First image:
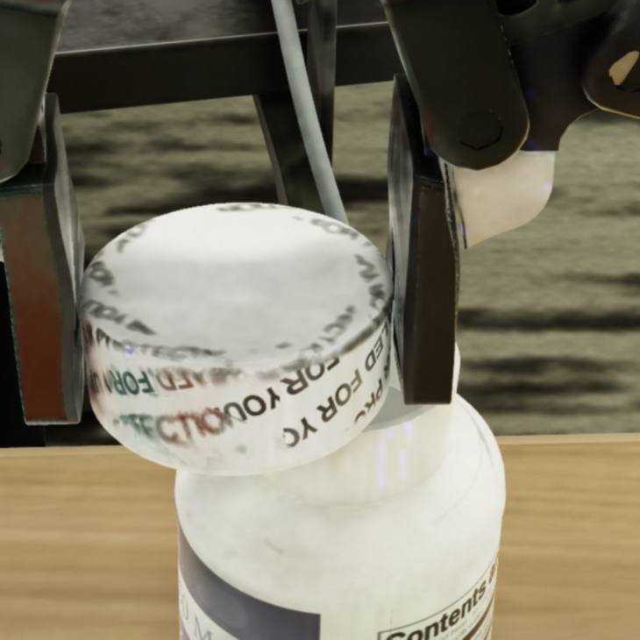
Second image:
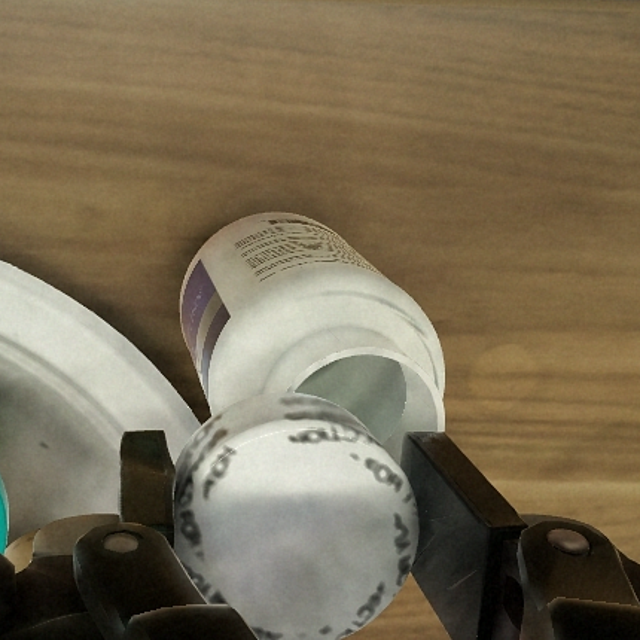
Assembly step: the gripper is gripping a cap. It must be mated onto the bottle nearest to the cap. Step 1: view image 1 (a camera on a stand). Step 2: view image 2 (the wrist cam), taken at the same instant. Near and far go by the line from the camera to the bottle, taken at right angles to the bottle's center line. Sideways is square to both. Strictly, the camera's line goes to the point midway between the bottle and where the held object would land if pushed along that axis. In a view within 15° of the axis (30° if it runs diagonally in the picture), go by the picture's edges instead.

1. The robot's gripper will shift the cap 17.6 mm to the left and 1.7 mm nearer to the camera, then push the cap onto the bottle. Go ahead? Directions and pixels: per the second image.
No. That move goes the wrong way. Tilt the cap's tail end 5° further from the camera, pivoting on its leading end. Shift the cap 17.6 mm to the right and 1.7 mm nearer to the camera. Then slide it straight on.
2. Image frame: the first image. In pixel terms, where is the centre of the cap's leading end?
(240, 391)
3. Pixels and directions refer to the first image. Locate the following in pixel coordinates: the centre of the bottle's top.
(346, 356)
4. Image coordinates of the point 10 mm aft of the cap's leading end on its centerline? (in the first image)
(238, 327)
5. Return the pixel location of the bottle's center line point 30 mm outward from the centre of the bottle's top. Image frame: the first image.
(353, 174)
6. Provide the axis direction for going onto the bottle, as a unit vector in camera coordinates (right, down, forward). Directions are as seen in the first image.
[-0.08, 0.79, 0.61]
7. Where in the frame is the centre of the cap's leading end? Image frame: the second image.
(277, 495)
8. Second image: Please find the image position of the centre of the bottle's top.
(359, 431)
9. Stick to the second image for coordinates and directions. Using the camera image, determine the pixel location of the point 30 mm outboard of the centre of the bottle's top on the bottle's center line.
(416, 516)
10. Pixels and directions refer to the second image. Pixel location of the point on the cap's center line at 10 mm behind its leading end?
(288, 519)
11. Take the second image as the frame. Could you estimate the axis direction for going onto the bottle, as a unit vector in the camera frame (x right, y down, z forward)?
[-0.08, -0.30, 0.95]
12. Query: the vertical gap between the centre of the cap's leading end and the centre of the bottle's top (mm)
3.1
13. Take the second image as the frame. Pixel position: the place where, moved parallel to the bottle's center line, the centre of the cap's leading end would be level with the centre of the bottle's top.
(273, 486)
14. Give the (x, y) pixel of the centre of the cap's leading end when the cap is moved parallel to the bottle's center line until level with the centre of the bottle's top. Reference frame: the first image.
(240, 409)
